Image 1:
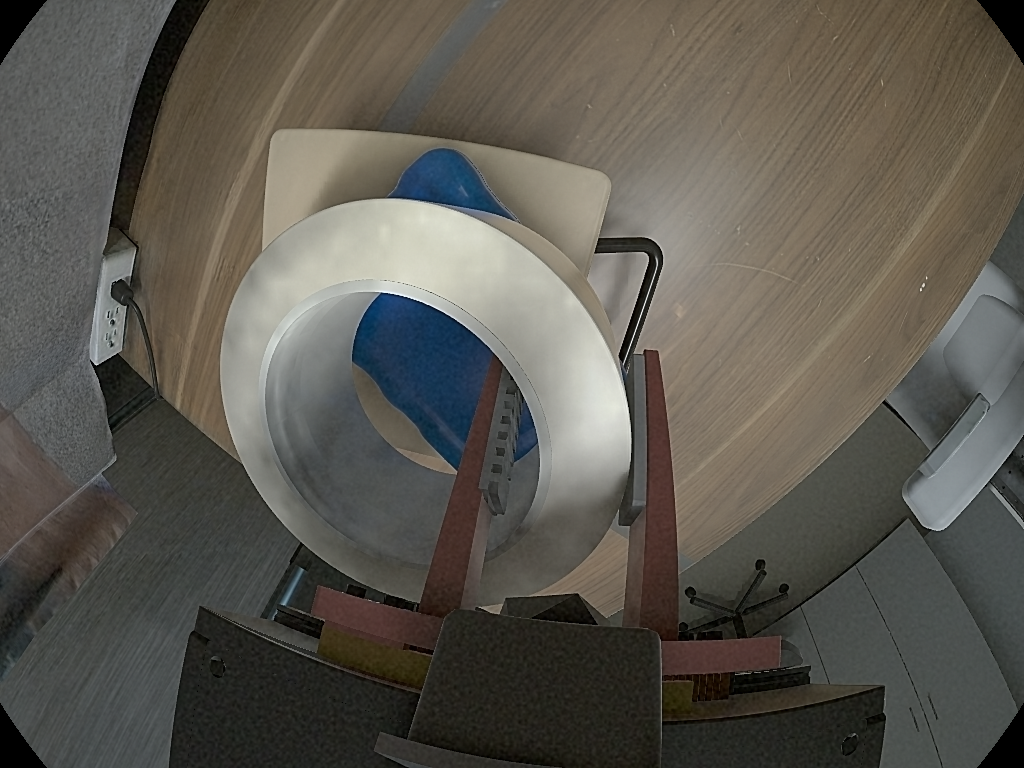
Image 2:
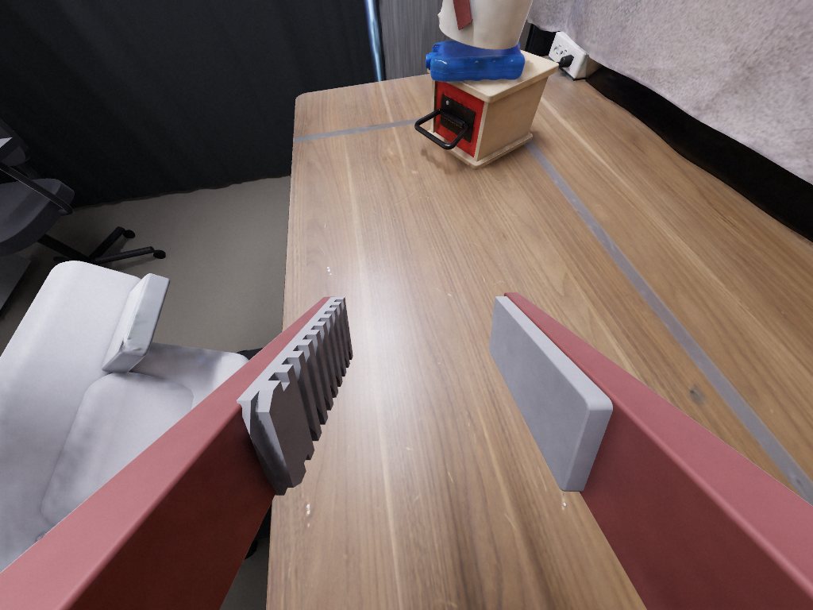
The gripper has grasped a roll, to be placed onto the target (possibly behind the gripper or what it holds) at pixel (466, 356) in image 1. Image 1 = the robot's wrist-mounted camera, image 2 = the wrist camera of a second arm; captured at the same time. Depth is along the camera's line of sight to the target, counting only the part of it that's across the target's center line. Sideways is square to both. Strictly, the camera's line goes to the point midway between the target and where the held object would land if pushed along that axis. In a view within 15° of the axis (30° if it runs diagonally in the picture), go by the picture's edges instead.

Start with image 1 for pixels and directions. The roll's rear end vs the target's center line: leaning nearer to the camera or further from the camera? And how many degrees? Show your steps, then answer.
If it were straight, the roll would be seen about 31° from end-on
It's seen about 28° from end-on
Its rear end leans 31 - 28 = 3° nearer to the camera, so its leading end points further from the camera
=> 3 degrees nearer
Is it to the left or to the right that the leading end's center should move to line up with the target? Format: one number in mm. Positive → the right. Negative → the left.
+1.8
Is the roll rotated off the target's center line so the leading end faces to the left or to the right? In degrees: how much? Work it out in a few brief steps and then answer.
Leading end at (448, 383)
30 mm back along its center line: (414, 420)
If it were straight, that would be at (426, 432)
The difference has a component of 14.6 px to the left
At about 3.5 px/mm, that's 14.6 / 3.5 = 4.2 mm
Its rear end leans asin(4.2 / 30) = 8° that way, so its leading end points to the right
=> 8 degrees right
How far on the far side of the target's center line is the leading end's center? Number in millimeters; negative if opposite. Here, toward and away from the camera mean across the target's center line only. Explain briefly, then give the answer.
Image 1: leading end at (448, 383), target at (466, 356)
Image 2: leading end at (477, 32), target at (476, 48)
Let g be the gap along the axis, d the offset away from image 1's camera, and s the offset to the right in image 1
s ≈ -1.8 mm
In image 1 it looks 11.1 mm out along the axis: 0.44 g + 0.9 d + 0.01 s = 11.1
In image 2 it looks 15.3 mm out along the axis: 0.96 g + 0.23 d - 0.15 s = 15.3
Solving: g = 14.4 mm, d = 5.3 mm
=> +5.3
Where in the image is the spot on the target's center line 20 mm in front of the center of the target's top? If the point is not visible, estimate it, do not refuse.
(455, 381)
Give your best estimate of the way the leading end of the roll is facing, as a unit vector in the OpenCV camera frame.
[0.18, -0.35, 0.92]
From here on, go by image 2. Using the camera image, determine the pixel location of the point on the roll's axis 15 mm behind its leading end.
(481, 17)
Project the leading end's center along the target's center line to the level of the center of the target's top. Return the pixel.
(476, 46)
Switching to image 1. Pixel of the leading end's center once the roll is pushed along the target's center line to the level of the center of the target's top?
(456, 366)
